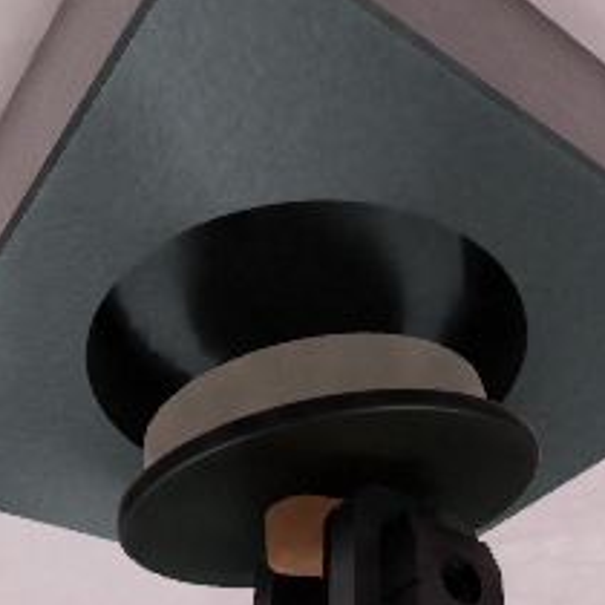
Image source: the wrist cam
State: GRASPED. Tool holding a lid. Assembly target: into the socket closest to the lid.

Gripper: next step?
Tilt the lid's rear end 6° left and 9° towards the camera, pivoting on its leading end. Shift the lid 7.0 mm towards the camera. Then slide it straight in.
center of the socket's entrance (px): (310, 372)
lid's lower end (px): (314, 428)
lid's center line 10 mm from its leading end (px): (327, 490)
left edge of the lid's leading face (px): (146, 458)
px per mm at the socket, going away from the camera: 4.6
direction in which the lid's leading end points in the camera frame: [-0.19, -0.92, 0.35]
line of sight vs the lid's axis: 63°
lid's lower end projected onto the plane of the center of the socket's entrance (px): (312, 403)
